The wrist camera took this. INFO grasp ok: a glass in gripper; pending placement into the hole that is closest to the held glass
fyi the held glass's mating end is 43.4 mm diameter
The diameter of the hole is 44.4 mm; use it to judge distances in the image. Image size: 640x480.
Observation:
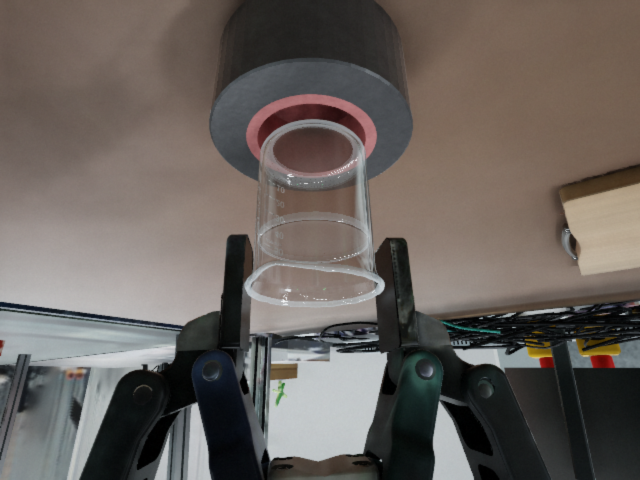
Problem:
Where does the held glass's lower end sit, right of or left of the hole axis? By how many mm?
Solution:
Right, 0.6 mm
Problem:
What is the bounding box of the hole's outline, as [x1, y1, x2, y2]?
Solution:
[257, 103, 365, 172]
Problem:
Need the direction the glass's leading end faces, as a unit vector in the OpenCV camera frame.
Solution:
[-0.02, -0.92, 0.40]
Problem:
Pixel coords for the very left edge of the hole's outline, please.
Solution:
(257, 142)
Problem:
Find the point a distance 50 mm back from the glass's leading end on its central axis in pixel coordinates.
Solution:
(314, 263)
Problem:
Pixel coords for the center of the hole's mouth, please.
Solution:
(311, 143)
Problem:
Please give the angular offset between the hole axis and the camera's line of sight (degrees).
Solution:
53°
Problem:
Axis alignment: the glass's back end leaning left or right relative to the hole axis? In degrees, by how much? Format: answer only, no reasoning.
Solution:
0°
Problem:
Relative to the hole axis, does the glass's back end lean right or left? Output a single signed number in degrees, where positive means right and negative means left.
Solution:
0
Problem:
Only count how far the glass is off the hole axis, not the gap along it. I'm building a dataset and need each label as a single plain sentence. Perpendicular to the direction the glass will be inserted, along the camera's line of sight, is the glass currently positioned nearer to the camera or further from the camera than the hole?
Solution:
It is positioned further from the camera.
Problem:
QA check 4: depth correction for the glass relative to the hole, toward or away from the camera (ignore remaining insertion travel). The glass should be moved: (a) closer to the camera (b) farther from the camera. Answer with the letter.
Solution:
a
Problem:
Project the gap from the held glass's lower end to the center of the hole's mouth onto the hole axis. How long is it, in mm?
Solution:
2.3 mm
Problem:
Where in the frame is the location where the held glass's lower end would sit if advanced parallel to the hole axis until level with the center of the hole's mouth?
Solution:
(313, 146)
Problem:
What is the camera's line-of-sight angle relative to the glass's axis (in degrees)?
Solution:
52°
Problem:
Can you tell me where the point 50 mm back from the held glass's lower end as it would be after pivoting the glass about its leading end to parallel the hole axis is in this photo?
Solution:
(313, 264)
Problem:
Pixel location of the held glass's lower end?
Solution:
(313, 150)
